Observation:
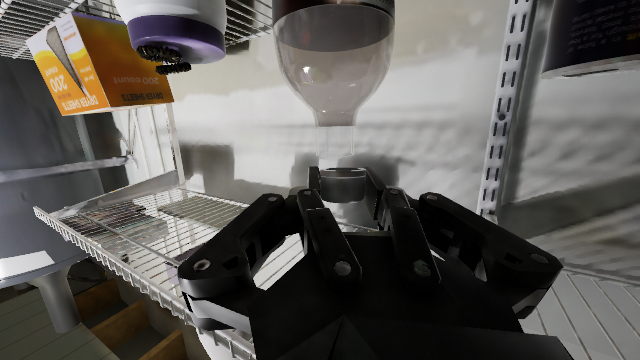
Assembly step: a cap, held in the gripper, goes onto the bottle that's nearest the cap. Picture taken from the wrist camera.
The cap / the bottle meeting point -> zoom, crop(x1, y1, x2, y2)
crop(300, 120, 410, 230)
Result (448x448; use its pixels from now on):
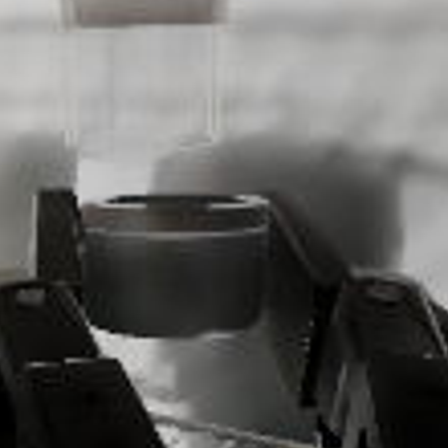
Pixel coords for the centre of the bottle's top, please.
[142, 140]
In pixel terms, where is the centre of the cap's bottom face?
[174, 199]
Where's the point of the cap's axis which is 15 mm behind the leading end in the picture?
[174, 289]
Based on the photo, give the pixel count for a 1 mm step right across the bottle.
6.1
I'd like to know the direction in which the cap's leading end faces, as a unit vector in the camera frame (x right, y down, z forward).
[-0.01, -0.99, -0.12]
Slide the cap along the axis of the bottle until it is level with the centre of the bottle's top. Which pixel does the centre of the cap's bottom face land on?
[174, 140]
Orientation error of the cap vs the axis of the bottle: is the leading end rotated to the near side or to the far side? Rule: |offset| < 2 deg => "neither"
far side
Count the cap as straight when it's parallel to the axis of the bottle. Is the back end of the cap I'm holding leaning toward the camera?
Yes.
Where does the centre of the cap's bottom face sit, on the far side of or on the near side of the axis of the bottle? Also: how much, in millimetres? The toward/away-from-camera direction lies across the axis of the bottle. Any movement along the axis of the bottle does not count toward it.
Unclear from this view: somewhere between 4 mm to the near side and 16 mm to the far side. A closer look or another angle would help.
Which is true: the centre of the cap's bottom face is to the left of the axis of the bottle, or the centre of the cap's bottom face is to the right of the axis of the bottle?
right
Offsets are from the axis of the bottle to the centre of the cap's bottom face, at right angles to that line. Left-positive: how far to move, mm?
5 mm
